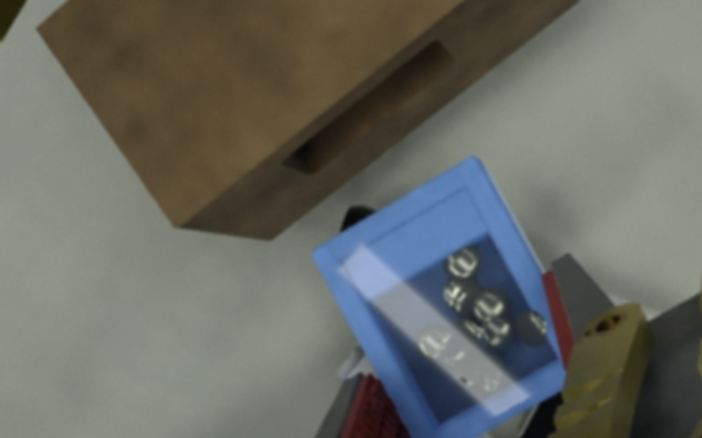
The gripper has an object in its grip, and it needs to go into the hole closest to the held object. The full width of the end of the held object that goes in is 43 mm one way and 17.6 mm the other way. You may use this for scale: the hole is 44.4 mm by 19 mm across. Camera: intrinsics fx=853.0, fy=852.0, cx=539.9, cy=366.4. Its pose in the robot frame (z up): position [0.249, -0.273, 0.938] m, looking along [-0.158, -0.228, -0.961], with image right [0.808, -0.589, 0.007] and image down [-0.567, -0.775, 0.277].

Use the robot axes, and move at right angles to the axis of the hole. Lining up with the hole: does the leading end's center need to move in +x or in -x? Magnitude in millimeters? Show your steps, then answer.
Move right ≈ 7.0 mm, along [0.99, -0.04, -0.16]
Move away from the camera ≈ 0.5 mm, along [-0.17, -0.24, -0.96]
x: 7.0 × 0.99 + 0.5 × -0.17 = 6.8 mm
Answer: +x, 6.8 mm
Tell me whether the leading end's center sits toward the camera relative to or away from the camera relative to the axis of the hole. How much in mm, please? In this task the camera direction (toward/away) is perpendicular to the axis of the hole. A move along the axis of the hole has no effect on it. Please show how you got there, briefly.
Leading end at (399, 207), hole at (370, 111)
Gap along the axis ≈ 22.1 mm
Pushed straight in, it lands at (344, 128)
Its miss has a component of 0.9 px toward the camera
Scale that way ≈ 1.63 px/mm
Offset = 0.9 / 1.63 = 0.6 mm
Answer: toward, 0.6 mm
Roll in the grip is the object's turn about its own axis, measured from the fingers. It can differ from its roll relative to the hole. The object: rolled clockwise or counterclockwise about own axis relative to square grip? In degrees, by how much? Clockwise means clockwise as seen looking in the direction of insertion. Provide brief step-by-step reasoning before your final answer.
Across its leading end, its midline runs from (320, 254) to (481, 159)
Square in the fingers, that would run from (321, 254) to (480, 159)
So it's rolled about 1° clockwise
Answer: clockwise, 1°
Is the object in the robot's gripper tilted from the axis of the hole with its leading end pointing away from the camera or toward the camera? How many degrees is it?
away, 1°
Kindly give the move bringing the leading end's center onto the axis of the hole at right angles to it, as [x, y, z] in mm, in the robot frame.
[6.8, -0.4, -1.7]
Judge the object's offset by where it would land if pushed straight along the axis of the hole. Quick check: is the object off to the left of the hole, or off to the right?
It's off to the left.
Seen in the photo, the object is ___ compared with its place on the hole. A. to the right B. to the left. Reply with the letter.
B
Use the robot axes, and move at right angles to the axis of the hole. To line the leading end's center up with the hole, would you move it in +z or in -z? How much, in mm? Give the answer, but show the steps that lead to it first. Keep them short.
Move right ≈ 7.0 mm, along [0.99, -0.04, -0.16]
Move away from the camera ≈ 0.5 mm, along [-0.17, -0.24, -0.96]
z: 7.0 × -0.16 + 0.5 × -0.96 = -1.6 mm
Answer: -z, 1.6 mm
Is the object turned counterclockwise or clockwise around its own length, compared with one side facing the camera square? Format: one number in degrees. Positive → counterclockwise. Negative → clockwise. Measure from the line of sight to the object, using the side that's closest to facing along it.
9
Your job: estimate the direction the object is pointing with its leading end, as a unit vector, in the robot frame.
[0.10, 0.96, -0.27]
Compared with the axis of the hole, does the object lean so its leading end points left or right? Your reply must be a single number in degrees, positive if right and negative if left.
6
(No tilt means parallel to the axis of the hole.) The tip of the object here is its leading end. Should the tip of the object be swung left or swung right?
It should be swung left.
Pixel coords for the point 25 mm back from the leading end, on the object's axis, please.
(452, 303)
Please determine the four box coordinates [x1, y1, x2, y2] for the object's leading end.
[306, 151, 487, 257]
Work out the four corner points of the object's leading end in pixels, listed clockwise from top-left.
(306, 250), (474, 151), (487, 167), (333, 257)
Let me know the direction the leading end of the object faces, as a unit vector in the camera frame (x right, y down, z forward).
[-0.48, -0.88, 0.02]
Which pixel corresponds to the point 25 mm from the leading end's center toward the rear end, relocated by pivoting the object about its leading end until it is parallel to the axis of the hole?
(462, 297)
